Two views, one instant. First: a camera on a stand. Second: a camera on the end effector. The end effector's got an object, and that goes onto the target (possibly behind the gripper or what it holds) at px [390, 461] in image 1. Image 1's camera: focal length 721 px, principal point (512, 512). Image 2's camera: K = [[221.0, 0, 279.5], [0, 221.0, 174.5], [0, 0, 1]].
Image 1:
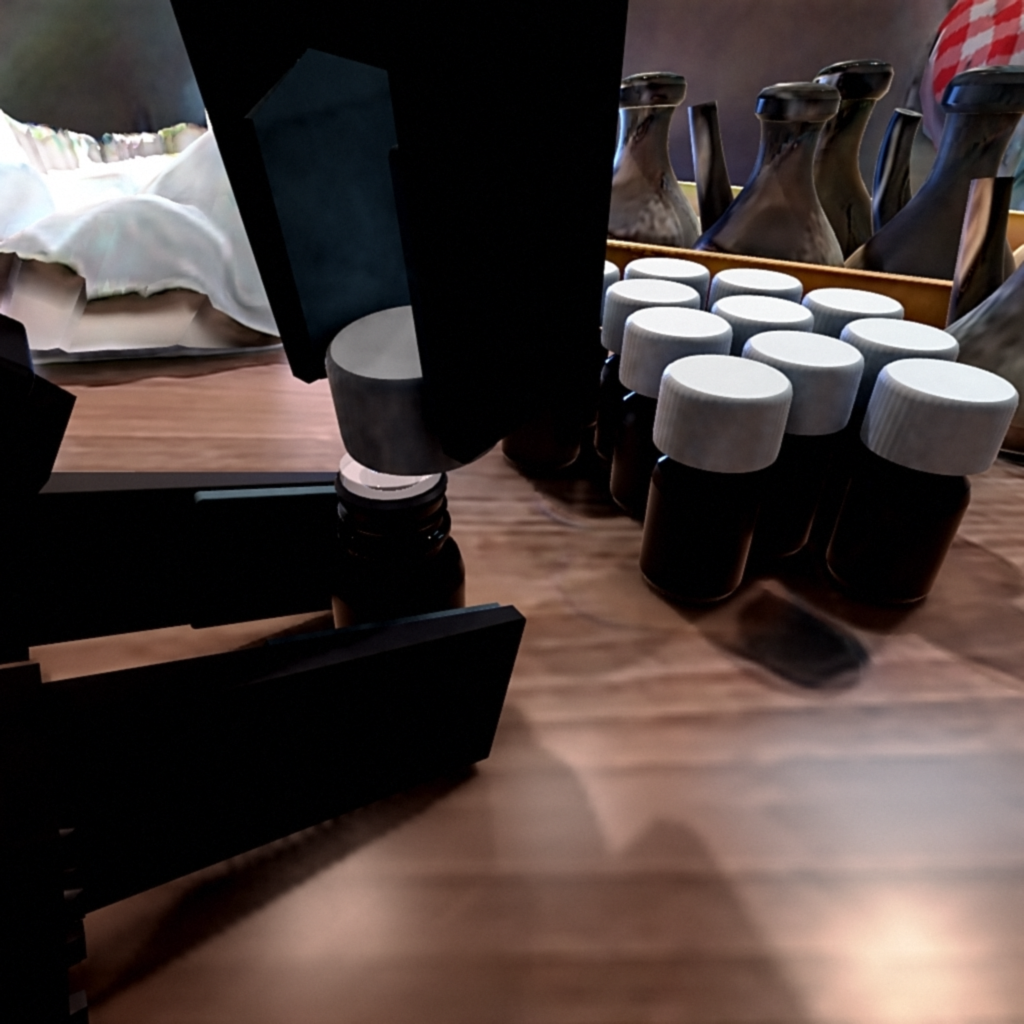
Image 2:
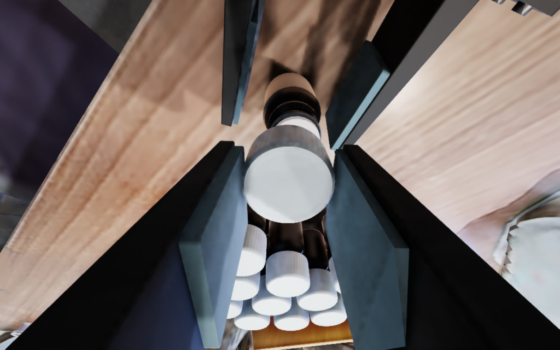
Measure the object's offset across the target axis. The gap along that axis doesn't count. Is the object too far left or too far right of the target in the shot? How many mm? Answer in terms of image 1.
Right, 6.0 mm
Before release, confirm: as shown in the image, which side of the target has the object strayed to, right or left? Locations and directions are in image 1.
Right
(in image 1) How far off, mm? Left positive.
-6.0 mm
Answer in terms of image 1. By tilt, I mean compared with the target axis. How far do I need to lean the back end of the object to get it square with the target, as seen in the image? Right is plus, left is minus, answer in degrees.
5.8°
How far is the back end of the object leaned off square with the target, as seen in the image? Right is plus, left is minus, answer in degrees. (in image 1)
-5.8°
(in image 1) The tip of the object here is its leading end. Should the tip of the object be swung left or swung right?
It should be swung left.
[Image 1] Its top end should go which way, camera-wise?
Away from the camera.
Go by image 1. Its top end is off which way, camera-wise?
Toward the camera.
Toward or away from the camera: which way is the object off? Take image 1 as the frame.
Away from the camera
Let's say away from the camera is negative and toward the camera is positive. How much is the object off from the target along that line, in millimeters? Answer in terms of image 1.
-1.1 mm
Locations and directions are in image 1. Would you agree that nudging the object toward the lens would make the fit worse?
No
